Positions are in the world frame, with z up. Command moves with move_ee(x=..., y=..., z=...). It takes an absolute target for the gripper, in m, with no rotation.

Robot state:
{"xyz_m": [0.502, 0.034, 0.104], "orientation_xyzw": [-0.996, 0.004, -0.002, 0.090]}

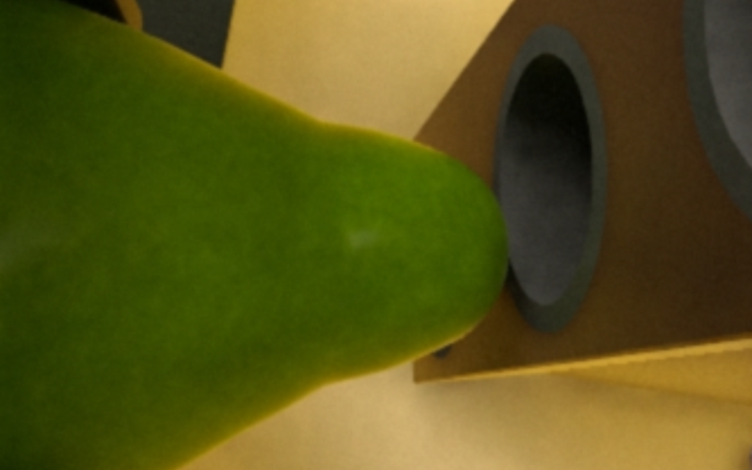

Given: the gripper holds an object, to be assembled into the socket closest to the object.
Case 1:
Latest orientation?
[-0.996, 0.004, -0.002, 0.090]
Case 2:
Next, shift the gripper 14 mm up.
move_ee(x=0.502, y=0.034, z=0.118)
